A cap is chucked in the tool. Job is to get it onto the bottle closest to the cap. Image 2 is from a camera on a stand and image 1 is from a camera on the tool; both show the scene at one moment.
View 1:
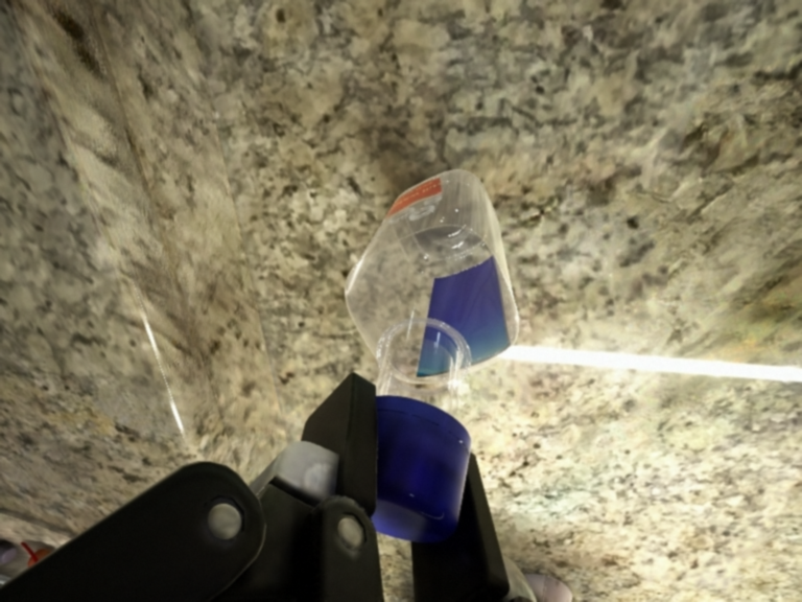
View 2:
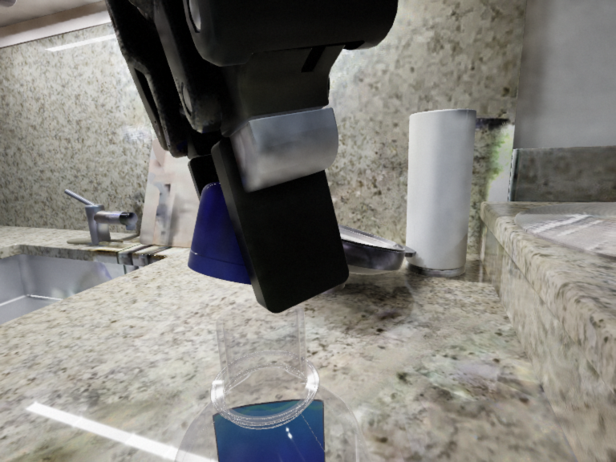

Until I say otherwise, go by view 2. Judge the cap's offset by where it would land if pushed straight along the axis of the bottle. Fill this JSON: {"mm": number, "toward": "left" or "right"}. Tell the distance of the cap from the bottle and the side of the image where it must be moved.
{"mm": 2.5, "toward": "right"}
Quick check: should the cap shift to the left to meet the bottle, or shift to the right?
It should shift to the right.
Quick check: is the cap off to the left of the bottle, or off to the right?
It's off to the left.
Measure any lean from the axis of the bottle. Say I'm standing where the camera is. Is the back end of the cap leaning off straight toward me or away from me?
Away
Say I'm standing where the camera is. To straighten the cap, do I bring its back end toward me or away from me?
Toward
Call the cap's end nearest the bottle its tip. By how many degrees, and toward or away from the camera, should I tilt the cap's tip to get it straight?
10 degrees, away from the camera.
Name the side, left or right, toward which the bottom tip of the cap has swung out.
left
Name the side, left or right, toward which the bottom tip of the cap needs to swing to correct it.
right
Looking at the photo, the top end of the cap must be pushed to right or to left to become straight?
left
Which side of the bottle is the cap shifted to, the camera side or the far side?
The camera side, 2.9 mm.
